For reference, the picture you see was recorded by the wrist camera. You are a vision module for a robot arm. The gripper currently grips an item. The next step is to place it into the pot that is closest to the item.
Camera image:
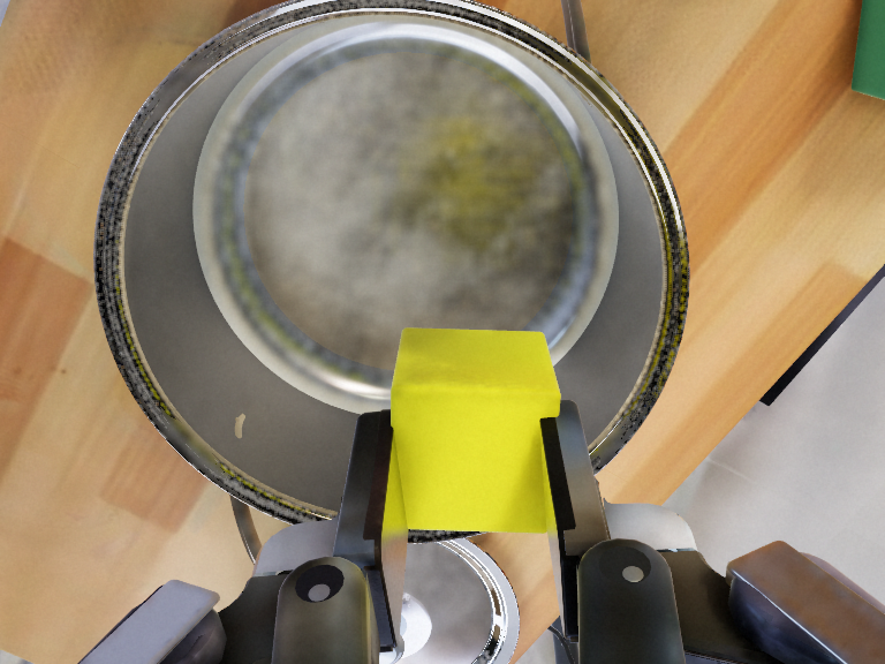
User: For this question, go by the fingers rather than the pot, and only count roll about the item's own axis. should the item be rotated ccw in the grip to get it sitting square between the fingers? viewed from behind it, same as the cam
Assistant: yes
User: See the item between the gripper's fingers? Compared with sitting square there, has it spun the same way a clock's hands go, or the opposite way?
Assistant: It has spun the same way as a clock's hands, by 7°.
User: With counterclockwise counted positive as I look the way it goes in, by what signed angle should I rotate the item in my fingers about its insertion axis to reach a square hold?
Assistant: 7°
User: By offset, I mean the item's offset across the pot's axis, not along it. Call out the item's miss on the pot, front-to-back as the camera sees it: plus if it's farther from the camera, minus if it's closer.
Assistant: +13 mm
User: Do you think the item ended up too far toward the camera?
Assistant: No
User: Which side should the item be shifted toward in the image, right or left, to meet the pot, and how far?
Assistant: Left, 18 mm
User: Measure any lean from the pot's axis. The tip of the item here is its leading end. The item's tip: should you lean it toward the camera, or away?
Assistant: toward
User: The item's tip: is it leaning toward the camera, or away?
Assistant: away
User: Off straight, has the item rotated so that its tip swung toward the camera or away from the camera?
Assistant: Away from the camera
